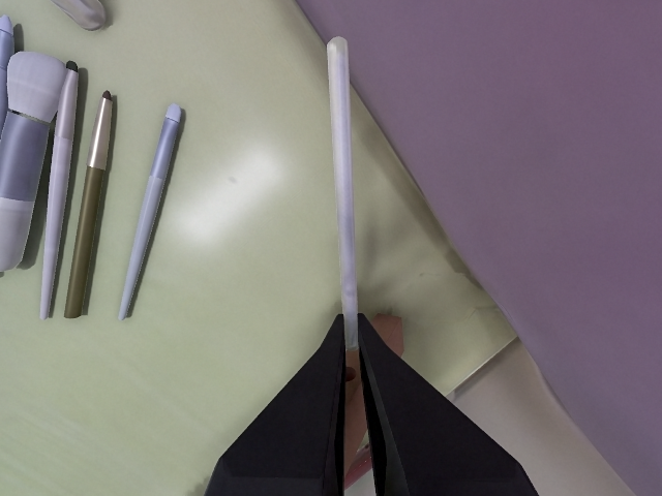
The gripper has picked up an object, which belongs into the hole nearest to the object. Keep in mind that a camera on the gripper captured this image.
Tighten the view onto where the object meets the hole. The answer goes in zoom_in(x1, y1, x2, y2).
zoom_in(310, 270, 440, 400)
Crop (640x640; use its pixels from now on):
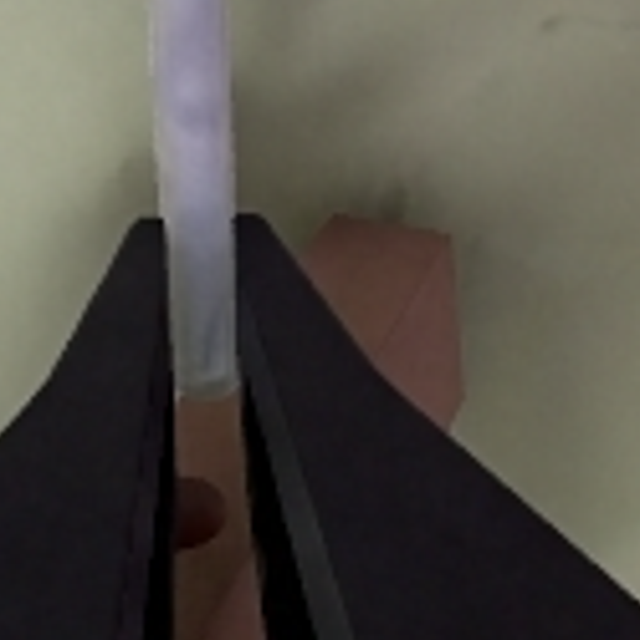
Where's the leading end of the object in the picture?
(205, 383)
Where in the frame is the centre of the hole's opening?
(177, 511)
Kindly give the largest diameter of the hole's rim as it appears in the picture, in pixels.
101 px
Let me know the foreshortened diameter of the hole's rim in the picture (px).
74 px
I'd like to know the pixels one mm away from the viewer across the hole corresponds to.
6.9
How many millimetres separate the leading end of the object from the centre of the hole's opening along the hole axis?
15.4 mm
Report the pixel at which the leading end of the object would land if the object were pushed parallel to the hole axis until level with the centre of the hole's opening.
(220, 510)
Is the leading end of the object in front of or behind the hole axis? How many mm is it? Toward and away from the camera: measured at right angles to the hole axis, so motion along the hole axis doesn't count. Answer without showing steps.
In front, 0.6 mm
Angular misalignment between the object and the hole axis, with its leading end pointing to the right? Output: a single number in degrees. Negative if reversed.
-3
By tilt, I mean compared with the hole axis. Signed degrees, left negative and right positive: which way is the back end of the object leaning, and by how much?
+3°
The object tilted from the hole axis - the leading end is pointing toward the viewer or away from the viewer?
Away
